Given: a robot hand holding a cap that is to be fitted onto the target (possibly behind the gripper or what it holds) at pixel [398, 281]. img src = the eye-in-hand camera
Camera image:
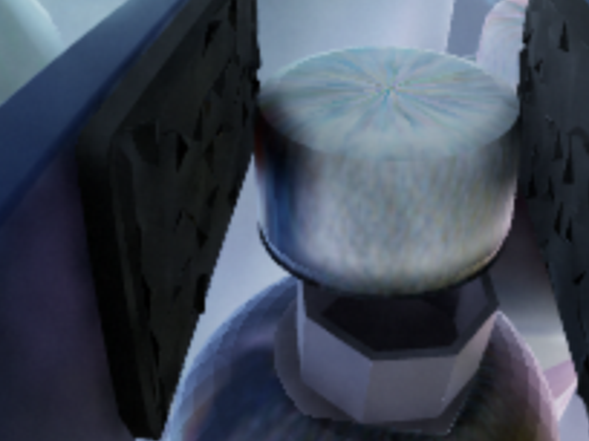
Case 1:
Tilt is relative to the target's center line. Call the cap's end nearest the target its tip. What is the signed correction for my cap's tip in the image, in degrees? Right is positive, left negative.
-6°
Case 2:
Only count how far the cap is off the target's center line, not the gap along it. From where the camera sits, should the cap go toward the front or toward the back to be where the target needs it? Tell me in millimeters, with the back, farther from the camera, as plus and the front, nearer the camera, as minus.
-4.4 mm
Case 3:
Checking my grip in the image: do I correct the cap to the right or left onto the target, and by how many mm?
Right, 3.2 mm
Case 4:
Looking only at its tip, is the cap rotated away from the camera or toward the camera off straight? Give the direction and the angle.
Toward the camera, 8°
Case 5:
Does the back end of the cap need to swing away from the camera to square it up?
No
